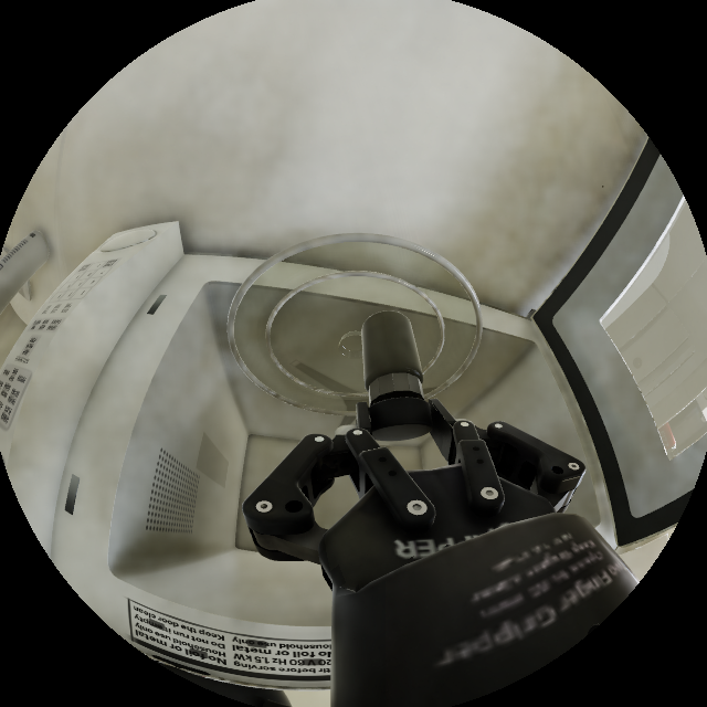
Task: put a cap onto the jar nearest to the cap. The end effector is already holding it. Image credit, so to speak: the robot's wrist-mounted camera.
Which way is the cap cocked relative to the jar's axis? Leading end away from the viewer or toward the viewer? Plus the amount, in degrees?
6° toward
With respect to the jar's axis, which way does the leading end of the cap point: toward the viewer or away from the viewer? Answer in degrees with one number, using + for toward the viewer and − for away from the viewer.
6
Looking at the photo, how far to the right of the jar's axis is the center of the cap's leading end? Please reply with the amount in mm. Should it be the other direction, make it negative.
0.1
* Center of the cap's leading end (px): x=397, y=409
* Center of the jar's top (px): x=397, y=404
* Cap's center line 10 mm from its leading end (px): x=399, y=423
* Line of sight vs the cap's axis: 70°
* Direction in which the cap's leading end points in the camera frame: [-0.02, -0.83, 0.55]
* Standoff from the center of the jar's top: 2.6 mm
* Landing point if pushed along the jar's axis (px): x=397, y=405
